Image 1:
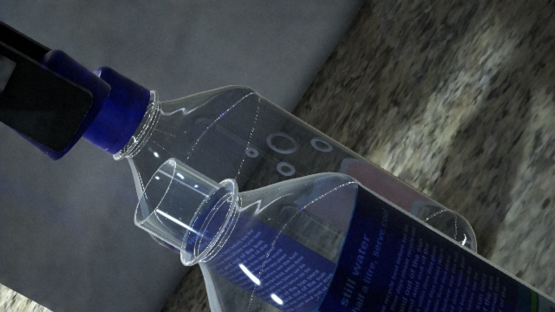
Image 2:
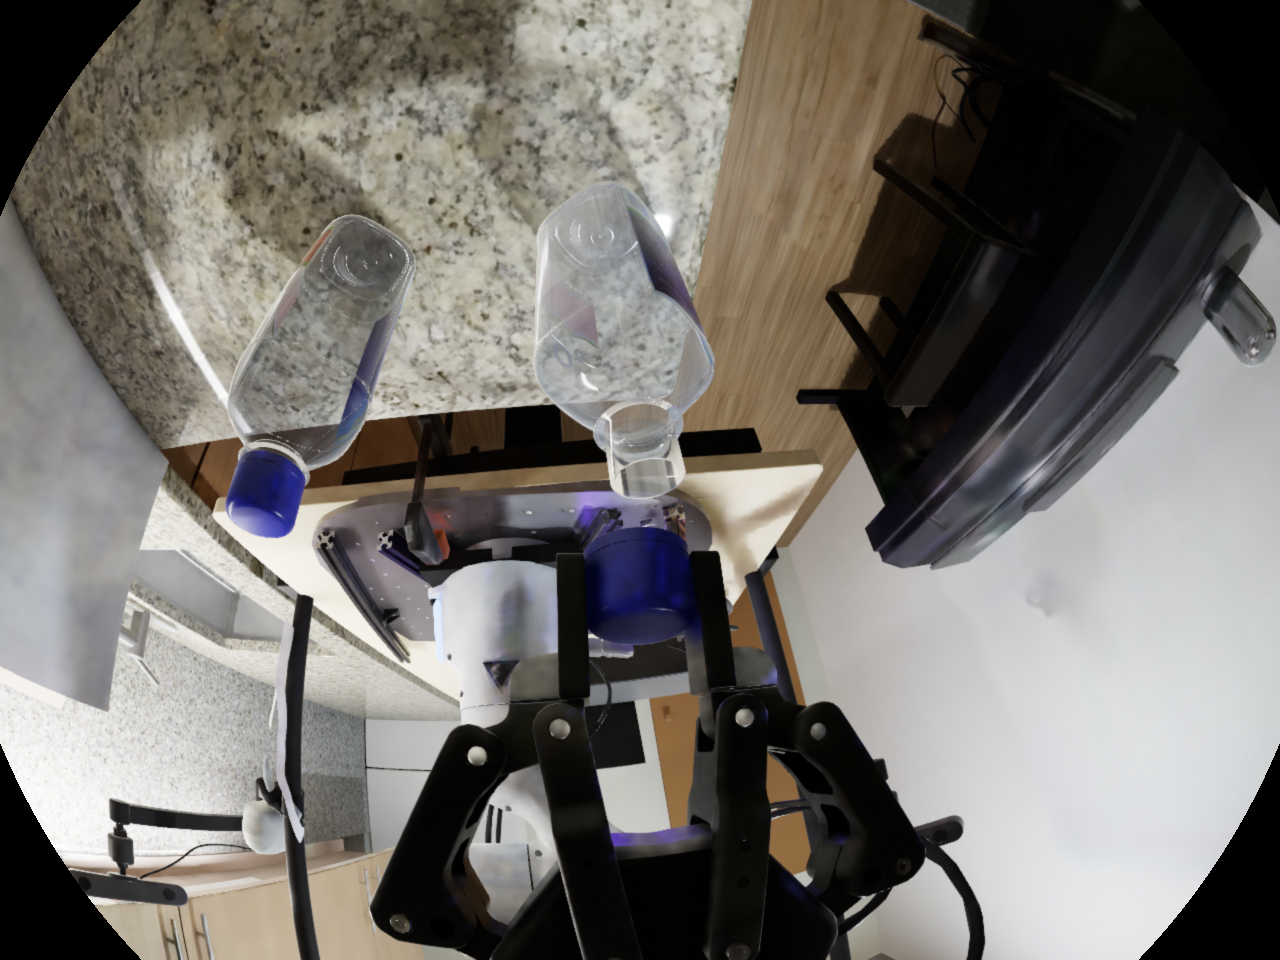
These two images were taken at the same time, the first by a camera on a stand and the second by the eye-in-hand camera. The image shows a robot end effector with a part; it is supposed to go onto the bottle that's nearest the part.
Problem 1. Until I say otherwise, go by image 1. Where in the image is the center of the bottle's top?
(155, 191)
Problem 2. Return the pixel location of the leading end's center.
(82, 123)
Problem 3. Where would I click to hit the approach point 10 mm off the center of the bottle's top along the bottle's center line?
(129, 176)
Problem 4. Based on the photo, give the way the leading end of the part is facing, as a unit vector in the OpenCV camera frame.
[0.77, 0.59, 0.26]
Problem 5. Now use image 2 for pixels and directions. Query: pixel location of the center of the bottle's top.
(648, 478)
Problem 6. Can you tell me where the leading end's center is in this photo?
(635, 556)
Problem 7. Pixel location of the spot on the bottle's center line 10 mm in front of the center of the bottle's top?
(653, 504)
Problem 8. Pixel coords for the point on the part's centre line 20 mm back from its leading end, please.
(641, 621)
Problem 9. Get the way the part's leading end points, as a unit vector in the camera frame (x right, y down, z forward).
[-0.08, -0.76, 0.64]
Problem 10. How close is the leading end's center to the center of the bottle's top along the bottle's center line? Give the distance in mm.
30.5 mm
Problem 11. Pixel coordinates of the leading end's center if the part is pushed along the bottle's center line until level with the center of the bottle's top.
(622, 469)
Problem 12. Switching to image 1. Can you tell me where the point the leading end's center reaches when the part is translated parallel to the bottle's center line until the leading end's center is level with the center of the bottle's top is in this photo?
(160, 168)
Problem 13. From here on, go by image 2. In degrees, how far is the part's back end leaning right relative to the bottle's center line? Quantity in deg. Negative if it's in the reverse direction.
-3
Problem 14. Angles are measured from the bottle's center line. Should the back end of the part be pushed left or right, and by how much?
Right, 3°
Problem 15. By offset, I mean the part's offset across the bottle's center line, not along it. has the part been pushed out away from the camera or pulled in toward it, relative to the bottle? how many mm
pulled in toward the camera, 7.6 mm
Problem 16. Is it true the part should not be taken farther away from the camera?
No
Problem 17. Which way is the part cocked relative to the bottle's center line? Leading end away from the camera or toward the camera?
away
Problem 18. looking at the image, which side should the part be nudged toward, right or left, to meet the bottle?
right
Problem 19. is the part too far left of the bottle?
yes
